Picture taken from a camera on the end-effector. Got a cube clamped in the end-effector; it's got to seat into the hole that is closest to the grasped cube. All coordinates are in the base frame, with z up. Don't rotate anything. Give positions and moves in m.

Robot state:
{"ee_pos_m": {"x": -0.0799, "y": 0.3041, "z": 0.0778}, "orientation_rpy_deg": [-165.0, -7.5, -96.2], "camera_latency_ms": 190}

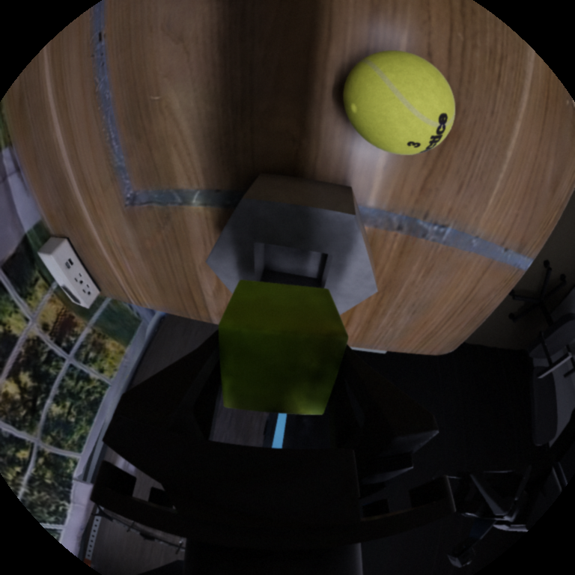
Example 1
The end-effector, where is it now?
{"x": -0.0799, "y": 0.3041, "z": 0.0778}
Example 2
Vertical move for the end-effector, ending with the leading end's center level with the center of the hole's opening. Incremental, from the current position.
{"x": 0.0000, "y": 0.0000, "z": -0.0452}
